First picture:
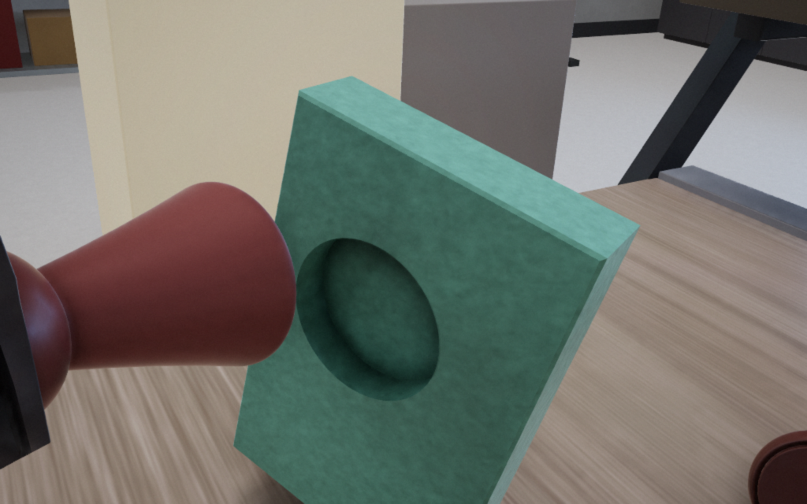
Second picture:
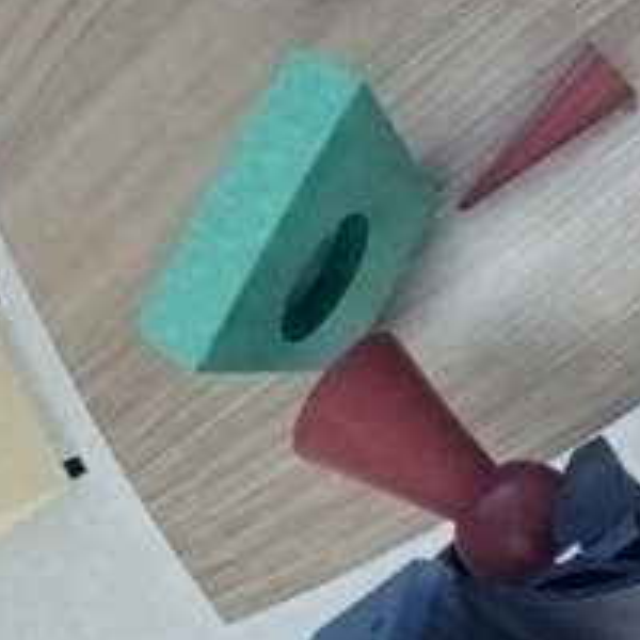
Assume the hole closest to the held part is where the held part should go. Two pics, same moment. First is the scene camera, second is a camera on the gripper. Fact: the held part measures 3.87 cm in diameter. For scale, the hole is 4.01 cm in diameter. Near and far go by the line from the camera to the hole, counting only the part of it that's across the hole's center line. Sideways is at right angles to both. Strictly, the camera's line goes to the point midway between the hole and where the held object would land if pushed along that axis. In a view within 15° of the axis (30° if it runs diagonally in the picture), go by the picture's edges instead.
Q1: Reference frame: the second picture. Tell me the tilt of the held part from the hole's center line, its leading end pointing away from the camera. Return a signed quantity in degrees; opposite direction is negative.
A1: 7

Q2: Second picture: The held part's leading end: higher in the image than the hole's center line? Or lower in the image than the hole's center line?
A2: Lower

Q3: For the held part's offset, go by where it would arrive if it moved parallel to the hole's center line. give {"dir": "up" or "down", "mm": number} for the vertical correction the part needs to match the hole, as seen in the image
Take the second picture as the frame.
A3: {"dir": "up", "mm": 22.9}

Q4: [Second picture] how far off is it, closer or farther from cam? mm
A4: closer, 7.5 mm

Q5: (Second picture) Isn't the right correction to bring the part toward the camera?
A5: No

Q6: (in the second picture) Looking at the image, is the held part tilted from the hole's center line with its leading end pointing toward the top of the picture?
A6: Yes
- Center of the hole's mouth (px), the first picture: [363, 321]
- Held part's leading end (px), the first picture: [230, 272]
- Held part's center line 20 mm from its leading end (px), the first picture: [151, 297]
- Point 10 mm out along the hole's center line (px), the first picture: [335, 340]
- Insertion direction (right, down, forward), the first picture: [0.55, -0.34, 0.76]
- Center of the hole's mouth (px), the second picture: [327, 278]
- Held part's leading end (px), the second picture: [341, 392]
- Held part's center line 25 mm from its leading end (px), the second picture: [421, 451]
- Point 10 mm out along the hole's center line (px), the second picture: [358, 297]
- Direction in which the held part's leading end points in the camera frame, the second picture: [-0.77, -0.48, 0.42]
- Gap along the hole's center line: 21.4 mm
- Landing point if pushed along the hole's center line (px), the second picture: [273, 347]
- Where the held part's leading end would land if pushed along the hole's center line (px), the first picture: [298, 239]

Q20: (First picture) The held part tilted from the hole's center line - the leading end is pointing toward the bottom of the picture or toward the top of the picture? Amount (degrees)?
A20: 7° down

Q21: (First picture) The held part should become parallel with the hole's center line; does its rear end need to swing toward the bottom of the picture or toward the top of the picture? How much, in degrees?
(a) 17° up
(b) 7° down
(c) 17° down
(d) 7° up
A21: b
